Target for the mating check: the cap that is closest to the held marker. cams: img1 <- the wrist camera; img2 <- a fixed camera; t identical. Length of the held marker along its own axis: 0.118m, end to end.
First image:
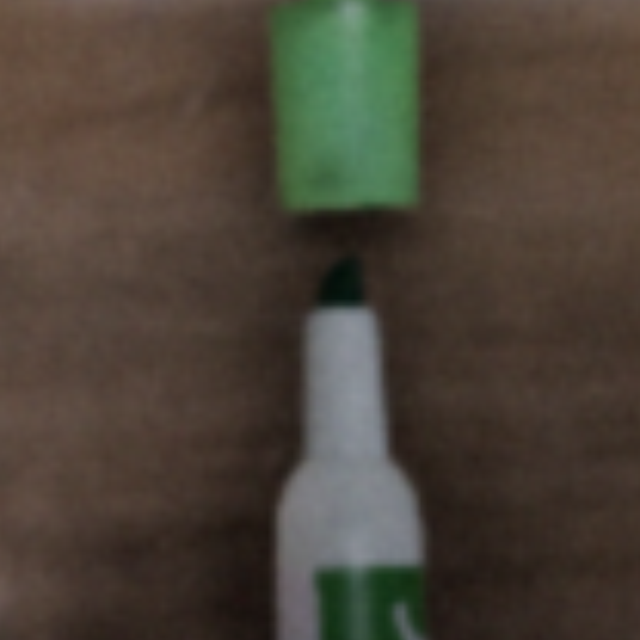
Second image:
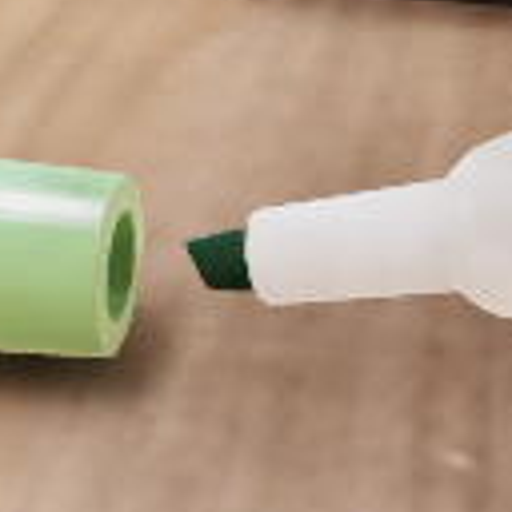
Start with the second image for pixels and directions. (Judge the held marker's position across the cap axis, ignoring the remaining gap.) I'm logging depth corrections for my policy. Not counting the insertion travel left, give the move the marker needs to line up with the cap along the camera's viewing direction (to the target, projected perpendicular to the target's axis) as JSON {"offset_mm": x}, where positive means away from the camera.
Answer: {"offset_mm": 2}
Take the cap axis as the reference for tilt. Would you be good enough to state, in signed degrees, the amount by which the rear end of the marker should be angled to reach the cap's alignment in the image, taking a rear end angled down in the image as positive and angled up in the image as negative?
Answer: +12°
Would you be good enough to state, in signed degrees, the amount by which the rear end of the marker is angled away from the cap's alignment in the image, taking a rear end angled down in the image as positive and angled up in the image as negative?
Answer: -12°
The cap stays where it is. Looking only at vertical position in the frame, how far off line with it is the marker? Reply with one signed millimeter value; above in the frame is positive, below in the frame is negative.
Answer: +1 mm
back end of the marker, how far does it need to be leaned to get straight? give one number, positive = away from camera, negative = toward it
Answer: +8°
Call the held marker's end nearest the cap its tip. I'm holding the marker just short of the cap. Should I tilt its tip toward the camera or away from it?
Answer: Toward the camera.
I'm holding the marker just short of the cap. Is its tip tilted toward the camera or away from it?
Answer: Away from the camera.
